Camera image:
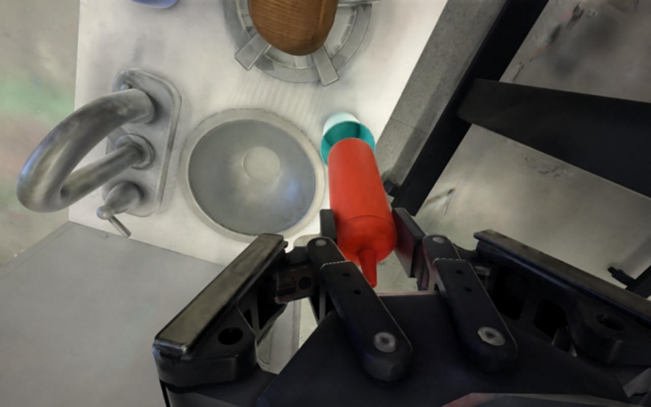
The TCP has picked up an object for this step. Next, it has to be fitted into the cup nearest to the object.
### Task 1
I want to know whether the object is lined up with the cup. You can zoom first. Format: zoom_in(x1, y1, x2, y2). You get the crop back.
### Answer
zoom_in(160, 40, 420, 300)
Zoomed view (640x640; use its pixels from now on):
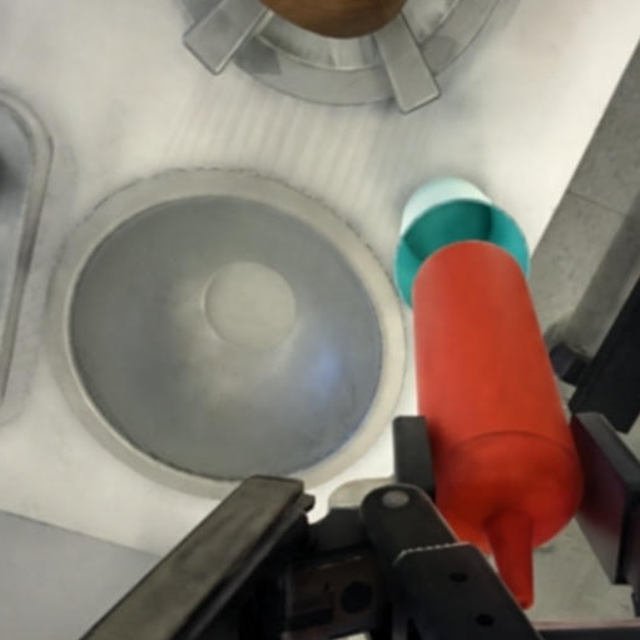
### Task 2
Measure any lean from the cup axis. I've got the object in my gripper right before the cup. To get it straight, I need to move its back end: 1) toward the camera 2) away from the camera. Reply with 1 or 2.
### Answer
1
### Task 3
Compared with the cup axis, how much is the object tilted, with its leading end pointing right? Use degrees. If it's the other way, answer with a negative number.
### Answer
5
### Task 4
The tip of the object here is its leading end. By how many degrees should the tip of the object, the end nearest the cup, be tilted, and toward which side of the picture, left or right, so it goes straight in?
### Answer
5° to the left
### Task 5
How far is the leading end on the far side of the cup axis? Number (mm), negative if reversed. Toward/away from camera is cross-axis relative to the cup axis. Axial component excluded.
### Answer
-6.2
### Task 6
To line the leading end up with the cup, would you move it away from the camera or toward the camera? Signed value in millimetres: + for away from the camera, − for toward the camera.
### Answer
6.2
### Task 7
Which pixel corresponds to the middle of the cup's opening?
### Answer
(462,267)
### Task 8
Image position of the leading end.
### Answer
(468,290)
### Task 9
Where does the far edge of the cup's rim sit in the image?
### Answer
(481,326)
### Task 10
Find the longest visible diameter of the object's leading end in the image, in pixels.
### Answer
114 px
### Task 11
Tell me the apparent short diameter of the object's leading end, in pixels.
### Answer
97 px
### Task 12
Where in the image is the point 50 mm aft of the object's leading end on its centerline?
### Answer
(486,394)
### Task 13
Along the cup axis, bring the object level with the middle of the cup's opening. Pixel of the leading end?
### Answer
(455,252)
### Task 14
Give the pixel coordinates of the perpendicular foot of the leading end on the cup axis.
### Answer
(475,308)
